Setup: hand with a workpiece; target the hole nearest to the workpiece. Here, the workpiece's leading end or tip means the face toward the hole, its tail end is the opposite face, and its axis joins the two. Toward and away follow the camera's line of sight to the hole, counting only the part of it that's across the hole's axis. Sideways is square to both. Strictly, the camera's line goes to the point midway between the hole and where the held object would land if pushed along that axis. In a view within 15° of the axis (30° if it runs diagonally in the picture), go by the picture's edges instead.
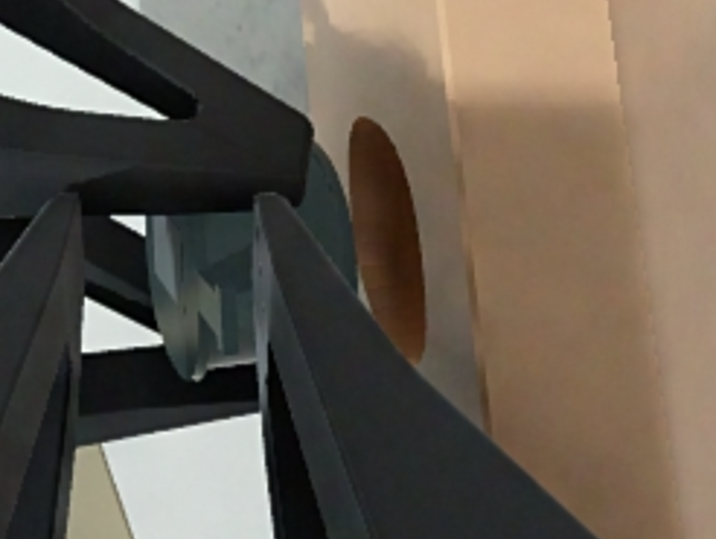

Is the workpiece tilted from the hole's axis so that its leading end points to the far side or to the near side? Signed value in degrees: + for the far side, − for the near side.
10
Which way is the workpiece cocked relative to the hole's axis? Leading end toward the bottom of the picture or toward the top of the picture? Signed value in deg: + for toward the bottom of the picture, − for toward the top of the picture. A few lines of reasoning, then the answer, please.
Leading end at [309, 237]
20 mm back along its center line: [169, 252]
If it were straight, that would be at [166, 248]
The difference has a component of 4.0 px toward the bottom of the picture
At about 7.92 px/mm, that's 4.0 / 7.92 = 0.5 mm
Its tail end leans asin(0.5 / 20) = 1° that way, so its leading end points toward the top of the picture
Answer: -1
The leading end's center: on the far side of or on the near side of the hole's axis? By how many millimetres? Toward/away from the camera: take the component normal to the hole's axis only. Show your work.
Leading end at [309, 237], hole at [381, 232]
Gap along the axis ≈ 8.2 mm
Pushed straight in, it lands at [367, 232]
Its miss has a component of 14.1 px to the far side
Scale that way ≈ 1.75 px/mm
Offset = 14.1 / 1.75 = 8.1 mm
Answer: 8.1 mm to the far side
